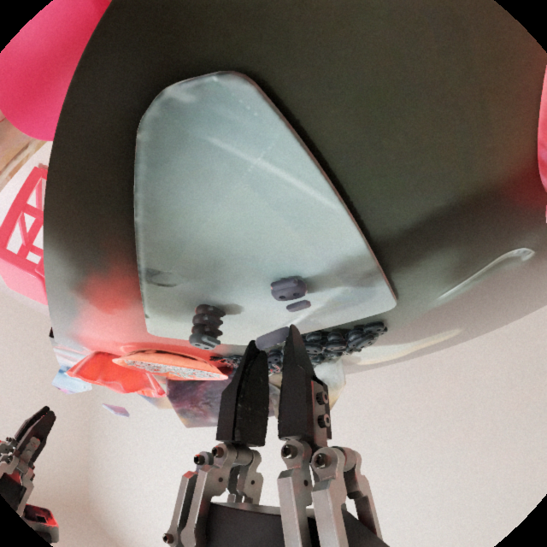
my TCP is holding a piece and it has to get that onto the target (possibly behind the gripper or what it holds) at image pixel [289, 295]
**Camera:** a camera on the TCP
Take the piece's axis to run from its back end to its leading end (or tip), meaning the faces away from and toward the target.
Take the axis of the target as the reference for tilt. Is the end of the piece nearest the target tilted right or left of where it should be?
left

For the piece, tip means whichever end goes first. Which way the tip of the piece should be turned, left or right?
It should be turned to the right.

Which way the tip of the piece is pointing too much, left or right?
It points too much to the left.

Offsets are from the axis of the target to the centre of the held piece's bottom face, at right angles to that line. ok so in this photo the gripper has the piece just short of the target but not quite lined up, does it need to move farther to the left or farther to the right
farther to the right

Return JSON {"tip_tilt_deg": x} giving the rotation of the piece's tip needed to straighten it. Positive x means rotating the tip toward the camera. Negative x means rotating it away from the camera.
{"tip_tilt_deg": -15}
